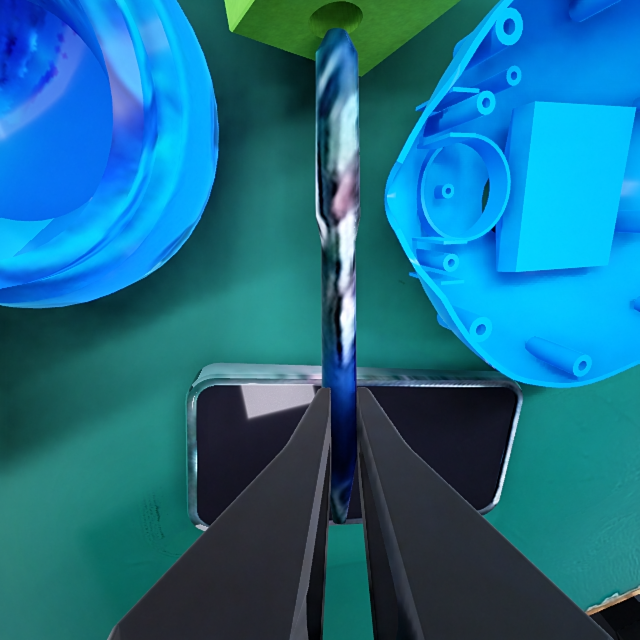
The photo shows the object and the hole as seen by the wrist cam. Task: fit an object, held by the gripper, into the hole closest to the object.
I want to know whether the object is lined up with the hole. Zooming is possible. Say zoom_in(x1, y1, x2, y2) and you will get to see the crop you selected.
zoom_in(210, 0, 440, 230)
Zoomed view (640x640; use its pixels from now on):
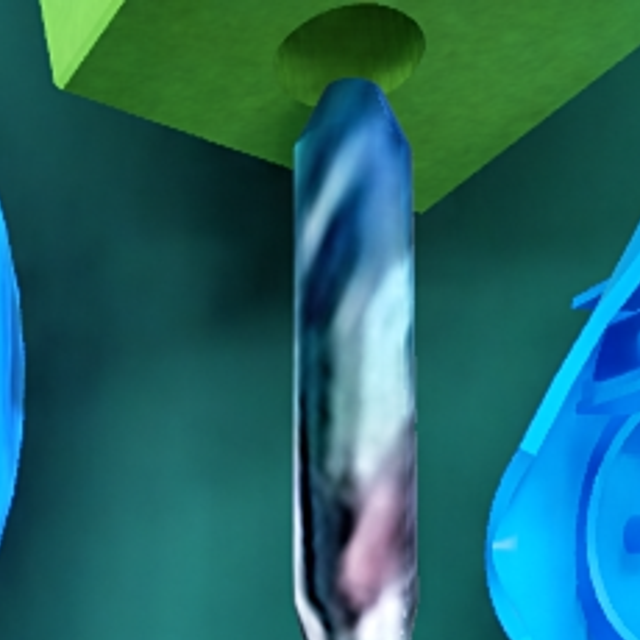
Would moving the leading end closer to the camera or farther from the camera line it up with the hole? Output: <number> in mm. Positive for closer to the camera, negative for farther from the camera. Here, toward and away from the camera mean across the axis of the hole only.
1.9
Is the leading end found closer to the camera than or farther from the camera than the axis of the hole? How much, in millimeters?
Farther, 1.9 mm
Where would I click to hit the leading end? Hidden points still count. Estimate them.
x=353, y=92
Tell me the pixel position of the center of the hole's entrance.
x=348, y=59
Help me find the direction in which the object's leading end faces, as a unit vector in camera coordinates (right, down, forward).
[-0.01, -1.00, -0.08]
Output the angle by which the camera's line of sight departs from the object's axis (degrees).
57.8 degrees
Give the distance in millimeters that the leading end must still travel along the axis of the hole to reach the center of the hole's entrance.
1.9 mm
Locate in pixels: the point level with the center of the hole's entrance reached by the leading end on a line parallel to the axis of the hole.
x=350, y=72
